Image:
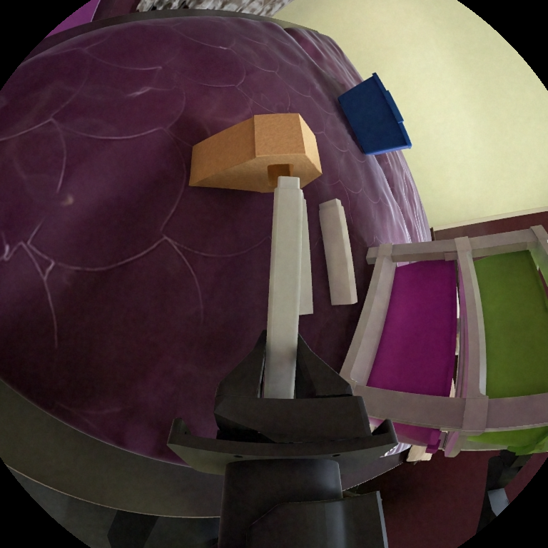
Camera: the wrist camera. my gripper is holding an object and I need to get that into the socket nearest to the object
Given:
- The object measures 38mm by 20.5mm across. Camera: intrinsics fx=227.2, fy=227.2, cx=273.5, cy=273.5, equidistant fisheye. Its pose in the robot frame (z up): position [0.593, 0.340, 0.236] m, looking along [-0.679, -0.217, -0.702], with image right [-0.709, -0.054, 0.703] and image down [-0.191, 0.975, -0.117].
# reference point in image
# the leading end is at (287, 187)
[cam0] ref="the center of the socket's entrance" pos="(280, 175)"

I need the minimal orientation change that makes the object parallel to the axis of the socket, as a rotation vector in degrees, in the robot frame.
[4, 1, 5]

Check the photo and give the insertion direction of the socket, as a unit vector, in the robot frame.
[0.17, -0.99, 0.00]

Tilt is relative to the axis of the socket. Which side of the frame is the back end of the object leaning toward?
Left

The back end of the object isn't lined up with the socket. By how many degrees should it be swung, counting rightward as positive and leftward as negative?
+6.6°

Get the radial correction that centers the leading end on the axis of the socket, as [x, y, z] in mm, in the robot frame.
[-6.9, -1.2, -12.9]

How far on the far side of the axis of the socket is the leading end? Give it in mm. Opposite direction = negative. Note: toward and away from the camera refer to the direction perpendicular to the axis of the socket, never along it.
-14

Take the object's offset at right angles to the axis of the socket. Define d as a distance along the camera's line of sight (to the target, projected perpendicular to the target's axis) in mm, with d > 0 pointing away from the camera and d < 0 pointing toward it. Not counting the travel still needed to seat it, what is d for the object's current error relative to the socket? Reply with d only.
-14

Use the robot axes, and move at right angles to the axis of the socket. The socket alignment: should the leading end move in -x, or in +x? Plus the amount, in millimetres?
7 mm -x

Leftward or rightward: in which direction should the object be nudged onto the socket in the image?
Leftward

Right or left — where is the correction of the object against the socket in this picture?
Left

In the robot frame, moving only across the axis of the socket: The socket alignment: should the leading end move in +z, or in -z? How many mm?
13 mm -z

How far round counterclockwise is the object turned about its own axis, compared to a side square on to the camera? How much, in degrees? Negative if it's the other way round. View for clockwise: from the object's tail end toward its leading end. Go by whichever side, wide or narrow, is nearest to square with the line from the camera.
-3.2
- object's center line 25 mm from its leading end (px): (286, 215)
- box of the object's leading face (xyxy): [276, 175, 299, 196]
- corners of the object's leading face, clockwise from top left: (278, 175), (299, 177), (295, 196), (276, 195)
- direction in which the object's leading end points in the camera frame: [0.05, -0.99, 0.11]
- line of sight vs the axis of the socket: 59.7 deg
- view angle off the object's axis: 61.5 deg
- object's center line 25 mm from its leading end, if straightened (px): (290, 215)
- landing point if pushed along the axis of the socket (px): (285, 167)
